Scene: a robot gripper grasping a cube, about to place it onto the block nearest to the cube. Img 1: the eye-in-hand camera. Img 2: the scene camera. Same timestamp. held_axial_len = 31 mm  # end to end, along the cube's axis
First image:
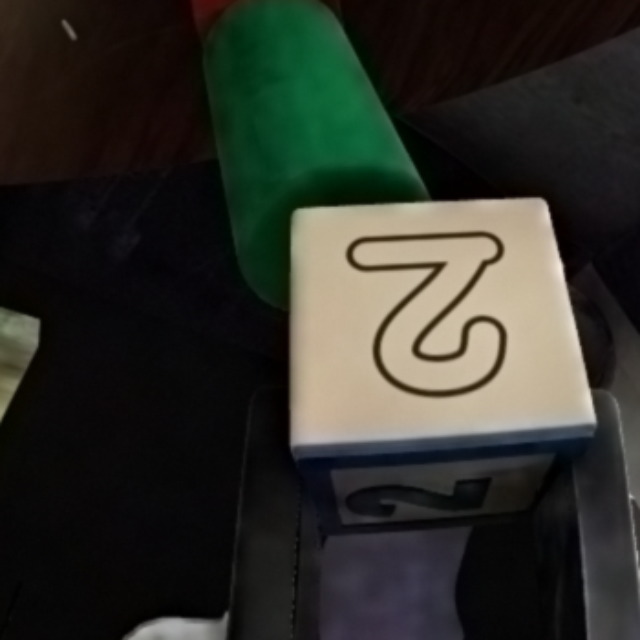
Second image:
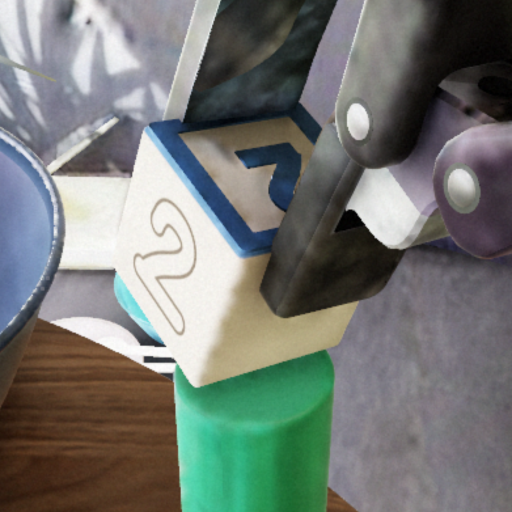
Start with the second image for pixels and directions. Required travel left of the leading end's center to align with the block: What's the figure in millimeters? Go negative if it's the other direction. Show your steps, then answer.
Leading end at (224, 305), block at (254, 367)
Gap along the axis ≈ 8.8 mm
Pushed straight on, it lands at (226, 342)
Its miss has a component of 27.0 px left
Scale that way ≈ 5.59 px/mm
Offset = 27.0 / 5.59 = 4.8 mm
Answer: -4.8
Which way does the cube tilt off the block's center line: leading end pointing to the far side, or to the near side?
Far side
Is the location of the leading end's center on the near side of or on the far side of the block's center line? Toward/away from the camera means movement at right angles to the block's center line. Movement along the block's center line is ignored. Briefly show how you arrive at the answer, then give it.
The second image: leading end at (224, 305), block at (254, 367)
The first image: leading end at (416, 272), block at (340, 247)
Let g be the gap along the axis, d the offset away from the second image's camera, and s the offset to the right in the second image
s ≈ -4.8 mm
In the second image it looks 11.1 mm out along the axis: 0.73 g + 0.68 d + 0.01 s = 11.1
In the first image it looks 8.4 mm across the axis (right is positive): 0.75 d - 0.66 s = 8.4
Solving: g = 8.8 mm, d = 7.0 mm
Answer: Far side
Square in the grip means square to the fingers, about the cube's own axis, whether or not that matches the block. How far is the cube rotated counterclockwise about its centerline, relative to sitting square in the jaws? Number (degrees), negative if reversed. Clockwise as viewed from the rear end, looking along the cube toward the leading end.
1
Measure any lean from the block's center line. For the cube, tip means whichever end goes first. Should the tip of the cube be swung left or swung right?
It should be swung right.
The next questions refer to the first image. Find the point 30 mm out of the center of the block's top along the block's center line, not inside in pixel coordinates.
(403, 416)
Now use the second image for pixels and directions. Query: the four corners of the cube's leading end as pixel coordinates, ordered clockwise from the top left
(108, 263), (251, 231), (339, 347), (192, 391)
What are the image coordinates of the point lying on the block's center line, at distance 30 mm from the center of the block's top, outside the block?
(251, 229)
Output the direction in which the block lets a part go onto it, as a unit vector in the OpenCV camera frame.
[0.00, 0.75, 0.67]
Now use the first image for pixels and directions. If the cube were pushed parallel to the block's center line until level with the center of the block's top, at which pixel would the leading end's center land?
(397, 231)
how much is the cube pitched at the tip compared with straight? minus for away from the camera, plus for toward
+8°
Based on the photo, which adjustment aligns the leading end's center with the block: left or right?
Left
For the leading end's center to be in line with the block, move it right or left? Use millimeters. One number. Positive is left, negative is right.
8.3
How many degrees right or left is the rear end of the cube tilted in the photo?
15° left.
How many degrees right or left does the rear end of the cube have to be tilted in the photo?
15° right.
